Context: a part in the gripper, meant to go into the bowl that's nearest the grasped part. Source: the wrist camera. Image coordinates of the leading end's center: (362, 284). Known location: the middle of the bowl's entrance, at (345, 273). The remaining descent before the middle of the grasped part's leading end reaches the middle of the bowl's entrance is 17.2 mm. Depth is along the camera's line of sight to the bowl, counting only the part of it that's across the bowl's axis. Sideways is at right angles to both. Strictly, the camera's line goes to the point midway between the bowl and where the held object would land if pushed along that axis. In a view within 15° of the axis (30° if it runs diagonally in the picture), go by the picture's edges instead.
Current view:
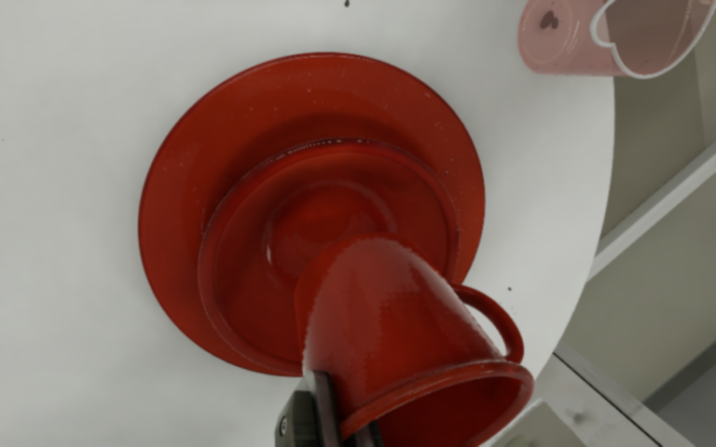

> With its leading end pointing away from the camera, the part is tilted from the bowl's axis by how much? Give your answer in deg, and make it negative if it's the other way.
-13

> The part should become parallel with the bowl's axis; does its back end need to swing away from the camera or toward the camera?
Toward

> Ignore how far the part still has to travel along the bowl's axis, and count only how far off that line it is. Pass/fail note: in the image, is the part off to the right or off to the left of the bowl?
Off to the right

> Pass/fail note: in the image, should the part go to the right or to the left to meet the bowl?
To the left

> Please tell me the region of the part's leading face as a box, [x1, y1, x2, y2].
[295, 230, 423, 327]

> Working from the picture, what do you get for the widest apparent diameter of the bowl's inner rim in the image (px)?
246 px

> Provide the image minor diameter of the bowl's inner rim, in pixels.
206 px

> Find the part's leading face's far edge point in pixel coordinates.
(380, 318)

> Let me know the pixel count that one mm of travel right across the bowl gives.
1.6

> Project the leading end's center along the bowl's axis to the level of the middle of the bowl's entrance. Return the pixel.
(354, 269)

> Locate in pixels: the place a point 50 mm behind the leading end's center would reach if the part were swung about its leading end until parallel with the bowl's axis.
(396, 346)
